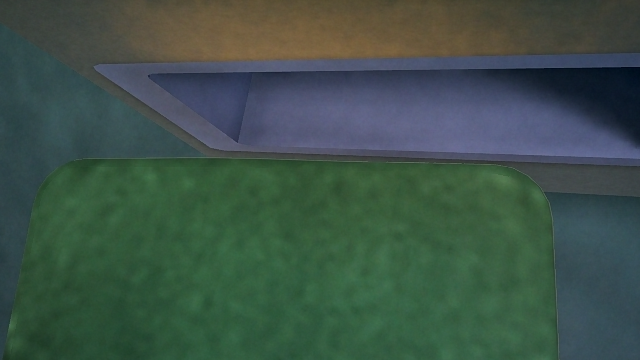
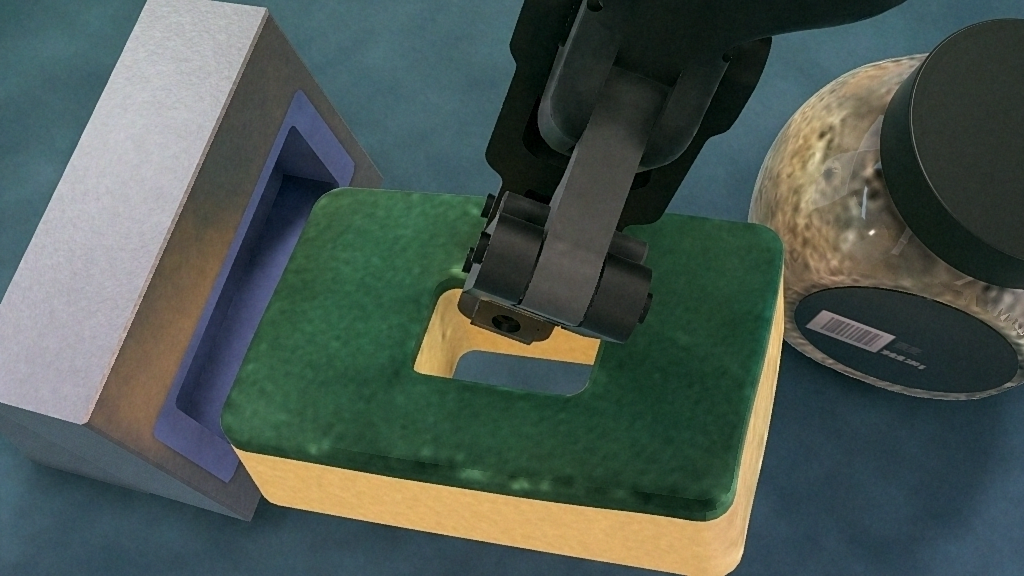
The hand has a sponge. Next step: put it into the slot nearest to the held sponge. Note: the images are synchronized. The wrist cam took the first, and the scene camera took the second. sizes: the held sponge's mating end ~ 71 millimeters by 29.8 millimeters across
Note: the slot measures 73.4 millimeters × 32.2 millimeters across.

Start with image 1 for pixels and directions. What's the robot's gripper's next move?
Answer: Tilt the sponge's rear end 6 deg to the left, pivoting on its leading end. Twist it 14 deg anticlockwise, as seen from its rear end. Move the sponge 12.3 mm to the right and 1.5 mm nearer to the camera. Then guide it straight in.
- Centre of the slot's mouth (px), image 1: x=396, y=115
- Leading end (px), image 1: x=302, y=186
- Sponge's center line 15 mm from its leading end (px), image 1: x=293, y=284
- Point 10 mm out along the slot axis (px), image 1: x=386, y=177
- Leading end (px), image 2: x=287, y=336
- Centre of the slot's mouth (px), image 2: x=263, y=286
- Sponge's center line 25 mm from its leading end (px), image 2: x=386, y=349
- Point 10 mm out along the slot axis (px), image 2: x=299, y=294
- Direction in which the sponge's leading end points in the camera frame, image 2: [-0.95, -0.11, 0.29]
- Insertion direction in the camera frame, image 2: [-0.92, -0.19, 0.34]
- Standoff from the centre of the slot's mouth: 13.1 mm
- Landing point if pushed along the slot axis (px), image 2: x=239, y=325
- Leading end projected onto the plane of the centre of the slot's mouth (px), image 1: x=317, y=105
